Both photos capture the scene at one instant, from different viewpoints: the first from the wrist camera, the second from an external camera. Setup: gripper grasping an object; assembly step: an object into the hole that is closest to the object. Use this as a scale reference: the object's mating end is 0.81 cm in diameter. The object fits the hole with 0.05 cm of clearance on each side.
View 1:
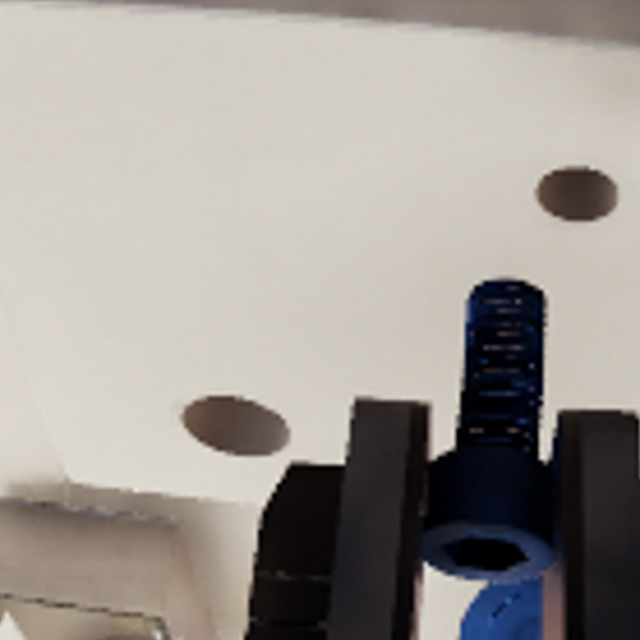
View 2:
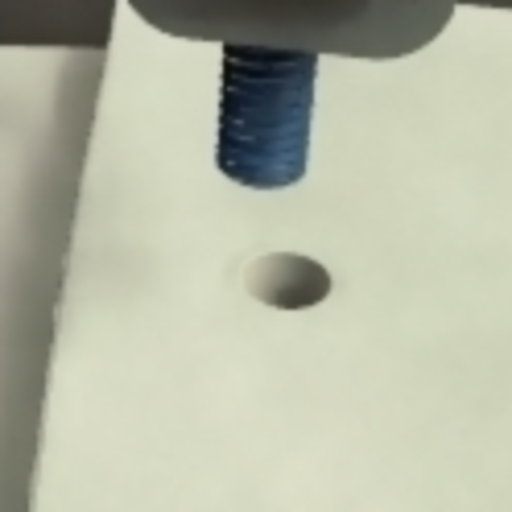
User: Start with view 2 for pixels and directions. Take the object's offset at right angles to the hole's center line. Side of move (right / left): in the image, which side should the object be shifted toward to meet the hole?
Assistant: Right

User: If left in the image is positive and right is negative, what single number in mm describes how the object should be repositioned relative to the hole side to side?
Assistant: -3.5 mm

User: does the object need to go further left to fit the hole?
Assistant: no

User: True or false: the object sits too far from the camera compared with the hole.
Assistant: False

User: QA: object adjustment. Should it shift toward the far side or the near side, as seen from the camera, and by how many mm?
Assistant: Far side, 7.0 mm
